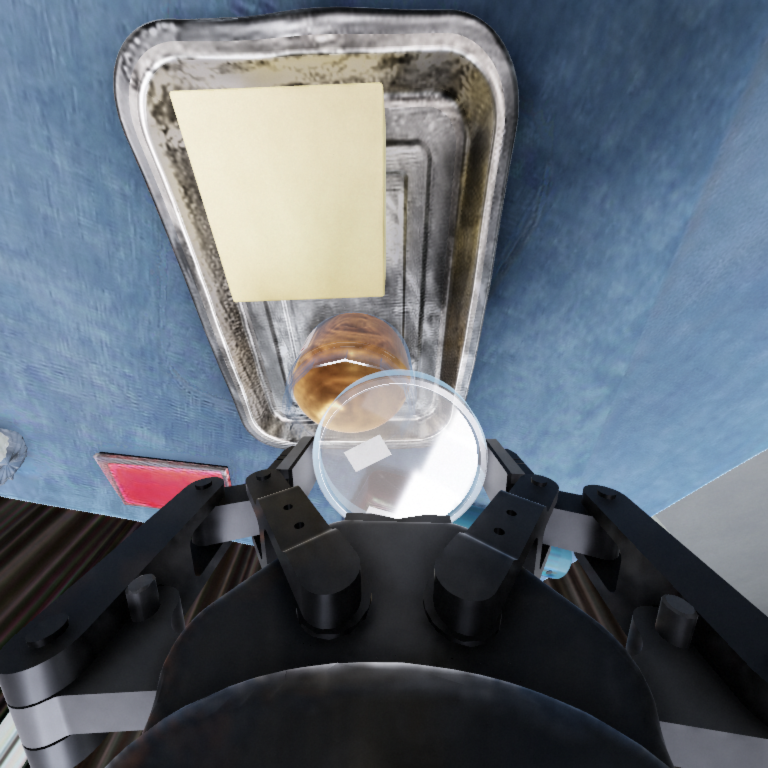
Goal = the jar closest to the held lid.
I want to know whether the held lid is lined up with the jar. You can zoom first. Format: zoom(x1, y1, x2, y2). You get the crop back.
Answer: zoom(200, 240, 580, 620)
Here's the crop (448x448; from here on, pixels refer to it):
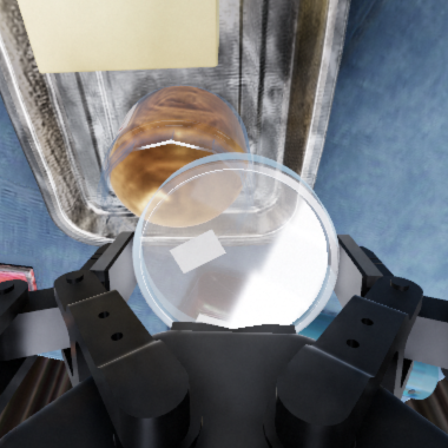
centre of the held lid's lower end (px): (234, 245)
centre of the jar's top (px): (175, 207)
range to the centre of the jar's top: 17.2 cm
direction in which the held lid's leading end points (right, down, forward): [0.06, -0.21, 0.97]
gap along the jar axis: 27 mm
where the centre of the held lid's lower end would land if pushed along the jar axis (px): (231, 207)
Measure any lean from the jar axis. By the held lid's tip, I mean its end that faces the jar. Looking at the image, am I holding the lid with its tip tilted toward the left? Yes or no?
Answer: No
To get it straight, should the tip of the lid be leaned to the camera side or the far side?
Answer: Lean it 21° to the camera side.
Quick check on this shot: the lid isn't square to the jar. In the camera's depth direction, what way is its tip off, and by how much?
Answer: Away from the camera, 21°
